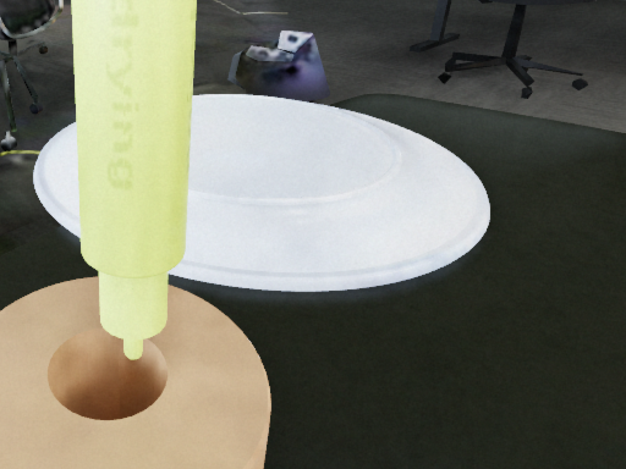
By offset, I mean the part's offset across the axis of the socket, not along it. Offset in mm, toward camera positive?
-1 mm
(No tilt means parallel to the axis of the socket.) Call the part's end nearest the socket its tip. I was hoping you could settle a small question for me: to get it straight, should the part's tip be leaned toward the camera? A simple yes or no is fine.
No
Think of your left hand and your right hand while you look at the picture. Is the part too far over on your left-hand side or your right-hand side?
It's too far over on the right-hand side.
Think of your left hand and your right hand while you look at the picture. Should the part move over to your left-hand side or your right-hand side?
It should move over to the left-hand side.
